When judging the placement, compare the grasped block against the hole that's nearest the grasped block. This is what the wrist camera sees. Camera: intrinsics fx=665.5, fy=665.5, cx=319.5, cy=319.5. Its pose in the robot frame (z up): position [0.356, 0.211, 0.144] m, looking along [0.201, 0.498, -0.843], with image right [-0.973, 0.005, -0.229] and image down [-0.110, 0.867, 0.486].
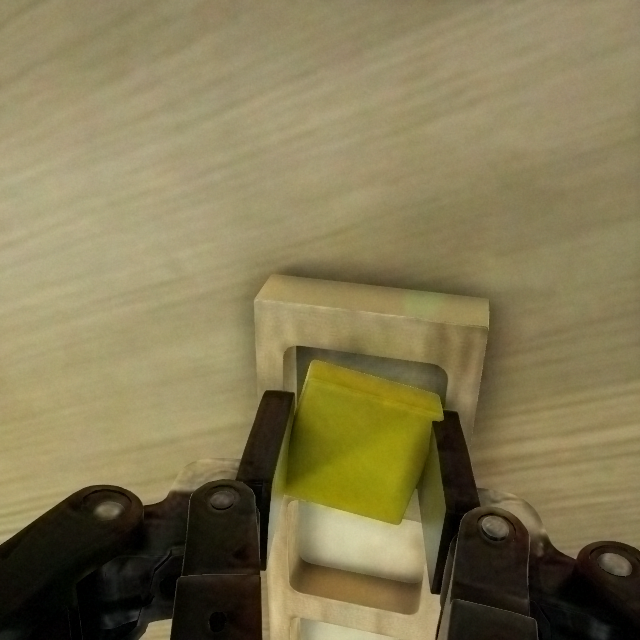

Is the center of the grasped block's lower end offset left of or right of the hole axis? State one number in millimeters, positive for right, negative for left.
0
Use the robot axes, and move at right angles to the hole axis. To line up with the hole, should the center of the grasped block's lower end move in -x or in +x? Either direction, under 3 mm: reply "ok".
ok
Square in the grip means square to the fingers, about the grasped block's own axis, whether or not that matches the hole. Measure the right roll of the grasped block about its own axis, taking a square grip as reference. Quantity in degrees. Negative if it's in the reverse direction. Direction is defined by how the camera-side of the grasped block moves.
+11
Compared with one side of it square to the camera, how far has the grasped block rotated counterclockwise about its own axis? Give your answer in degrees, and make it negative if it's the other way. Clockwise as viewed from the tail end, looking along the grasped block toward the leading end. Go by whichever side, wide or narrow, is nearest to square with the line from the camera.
-16
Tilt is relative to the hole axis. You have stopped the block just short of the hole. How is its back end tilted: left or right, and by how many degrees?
Right, 8°
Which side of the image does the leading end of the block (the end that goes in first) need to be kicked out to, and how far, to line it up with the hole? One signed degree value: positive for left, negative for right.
-8°
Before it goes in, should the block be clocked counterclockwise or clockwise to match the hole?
counterclockwise
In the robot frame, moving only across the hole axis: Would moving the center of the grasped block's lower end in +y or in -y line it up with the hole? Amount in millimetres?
0 mm
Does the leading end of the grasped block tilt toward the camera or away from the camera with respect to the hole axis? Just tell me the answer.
away
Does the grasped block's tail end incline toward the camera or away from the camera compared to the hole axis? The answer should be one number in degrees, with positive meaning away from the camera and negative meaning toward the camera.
-9
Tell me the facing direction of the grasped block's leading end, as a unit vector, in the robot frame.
[0.17, 0.13, -0.98]
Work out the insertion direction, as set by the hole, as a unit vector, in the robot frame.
[0.00, 0.00, -1.00]
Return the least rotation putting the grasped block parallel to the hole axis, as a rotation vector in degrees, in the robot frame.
[-8, 10, 0]
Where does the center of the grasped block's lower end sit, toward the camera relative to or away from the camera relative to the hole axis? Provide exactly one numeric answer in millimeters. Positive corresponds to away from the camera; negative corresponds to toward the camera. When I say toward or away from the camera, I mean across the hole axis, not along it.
0
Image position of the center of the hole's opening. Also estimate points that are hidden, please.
(360, 420)
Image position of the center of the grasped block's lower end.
(356, 431)
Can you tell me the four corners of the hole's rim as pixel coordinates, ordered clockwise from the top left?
(282, 343), (450, 366), (433, 492), (285, 466)
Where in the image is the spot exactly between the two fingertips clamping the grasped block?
(357, 433)
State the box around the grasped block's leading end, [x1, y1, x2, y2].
[278, 356, 440, 499]
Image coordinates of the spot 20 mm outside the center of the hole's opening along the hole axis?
(345, 475)
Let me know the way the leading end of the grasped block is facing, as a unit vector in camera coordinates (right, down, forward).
[0.06, -0.38, 0.92]
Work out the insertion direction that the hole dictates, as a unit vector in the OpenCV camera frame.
[0.23, -0.49, 0.84]
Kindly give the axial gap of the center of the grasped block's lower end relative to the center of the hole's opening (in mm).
5 mm
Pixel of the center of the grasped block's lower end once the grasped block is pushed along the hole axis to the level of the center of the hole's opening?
(360, 419)
